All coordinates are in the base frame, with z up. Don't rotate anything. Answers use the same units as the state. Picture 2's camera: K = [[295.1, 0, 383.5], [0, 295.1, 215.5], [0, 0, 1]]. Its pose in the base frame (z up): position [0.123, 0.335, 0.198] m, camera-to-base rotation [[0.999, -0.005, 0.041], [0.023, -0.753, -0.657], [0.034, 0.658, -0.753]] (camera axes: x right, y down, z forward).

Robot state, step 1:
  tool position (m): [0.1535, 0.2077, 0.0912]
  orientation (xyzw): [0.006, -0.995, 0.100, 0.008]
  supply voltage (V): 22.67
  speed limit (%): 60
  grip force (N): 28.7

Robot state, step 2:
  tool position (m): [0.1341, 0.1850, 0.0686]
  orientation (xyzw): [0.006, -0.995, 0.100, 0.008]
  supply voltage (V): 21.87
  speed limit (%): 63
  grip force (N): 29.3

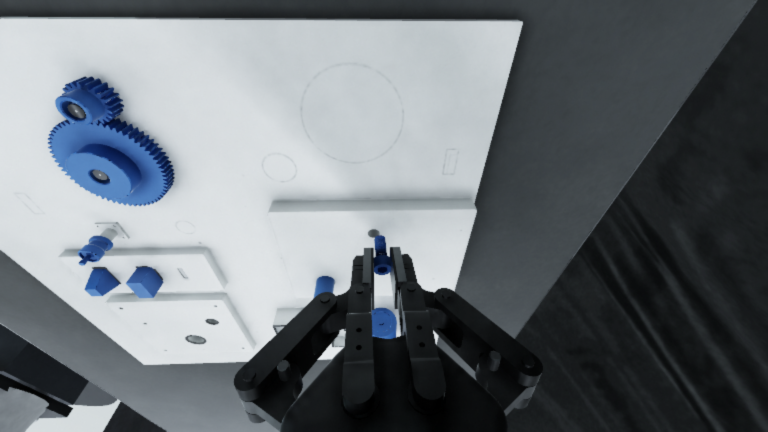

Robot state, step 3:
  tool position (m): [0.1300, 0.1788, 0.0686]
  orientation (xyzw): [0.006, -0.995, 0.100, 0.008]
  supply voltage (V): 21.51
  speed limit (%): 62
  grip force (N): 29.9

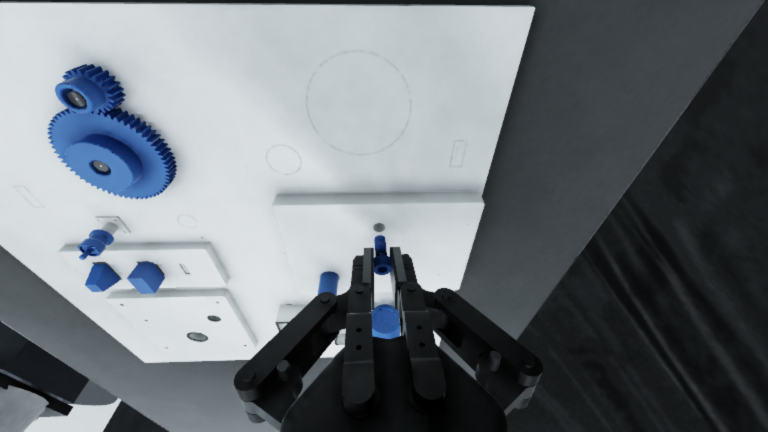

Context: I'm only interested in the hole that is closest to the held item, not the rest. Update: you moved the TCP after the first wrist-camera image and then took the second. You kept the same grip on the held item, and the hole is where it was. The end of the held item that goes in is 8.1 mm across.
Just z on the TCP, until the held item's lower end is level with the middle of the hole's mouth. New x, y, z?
[0.1300, 0.1788, 0.0611]
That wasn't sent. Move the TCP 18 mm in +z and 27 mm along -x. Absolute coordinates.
[0.1030, 0.1788, 0.0866]
